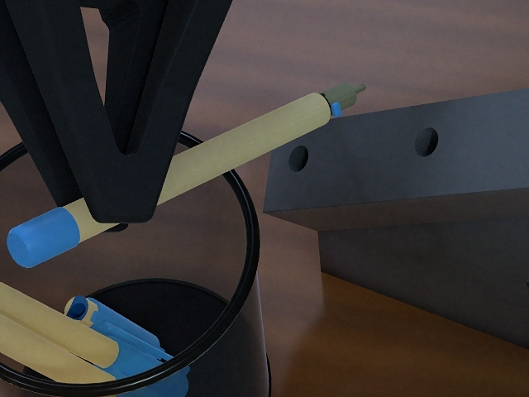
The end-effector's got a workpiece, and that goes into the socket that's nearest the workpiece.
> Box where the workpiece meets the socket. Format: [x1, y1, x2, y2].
[289, 0, 529, 240]
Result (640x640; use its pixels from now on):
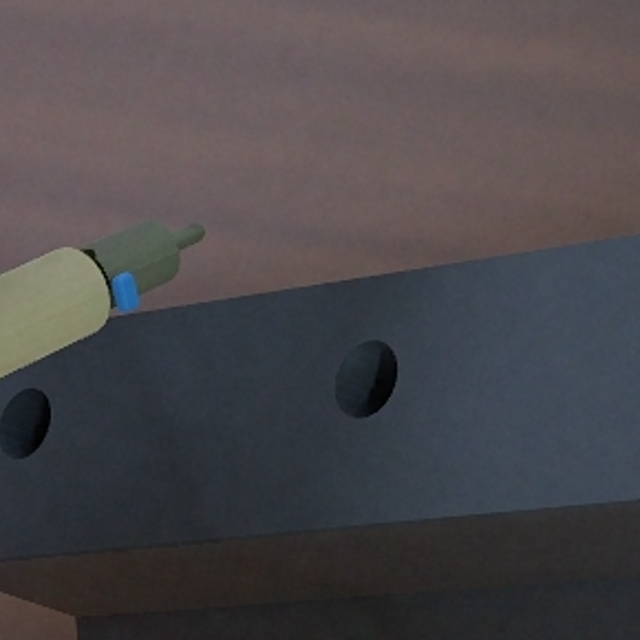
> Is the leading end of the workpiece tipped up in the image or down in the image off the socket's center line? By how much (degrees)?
up, 33.1°
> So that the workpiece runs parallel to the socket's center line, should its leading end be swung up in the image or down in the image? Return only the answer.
down
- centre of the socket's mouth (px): (366, 379)
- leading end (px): (202, 229)
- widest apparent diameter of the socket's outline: 82 px
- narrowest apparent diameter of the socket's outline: 58 px
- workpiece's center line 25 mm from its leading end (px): (34, 307)
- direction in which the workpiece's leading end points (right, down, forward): [0.70, -0.36, 0.62]
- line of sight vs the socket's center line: 44.5°
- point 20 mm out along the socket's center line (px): (240, 325)
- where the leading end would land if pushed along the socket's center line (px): (380, 309)
